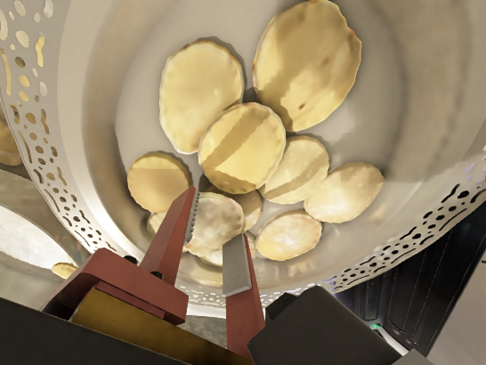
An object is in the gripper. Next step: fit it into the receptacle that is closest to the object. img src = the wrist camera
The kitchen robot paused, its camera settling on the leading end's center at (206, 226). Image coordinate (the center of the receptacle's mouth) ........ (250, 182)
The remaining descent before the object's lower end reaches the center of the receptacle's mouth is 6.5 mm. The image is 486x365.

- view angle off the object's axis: 37°
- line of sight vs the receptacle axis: 26°
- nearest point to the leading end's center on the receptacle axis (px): (251, 186)
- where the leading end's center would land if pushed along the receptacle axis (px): (206, 221)
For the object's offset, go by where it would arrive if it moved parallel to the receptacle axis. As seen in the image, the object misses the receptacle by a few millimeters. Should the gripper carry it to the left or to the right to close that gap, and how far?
To the right, 34 mm
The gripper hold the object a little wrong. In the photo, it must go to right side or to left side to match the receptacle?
Right side
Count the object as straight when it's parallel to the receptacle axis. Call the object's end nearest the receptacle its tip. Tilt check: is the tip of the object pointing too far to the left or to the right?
left
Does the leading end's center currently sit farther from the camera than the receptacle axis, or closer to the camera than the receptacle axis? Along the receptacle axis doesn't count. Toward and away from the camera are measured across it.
farther
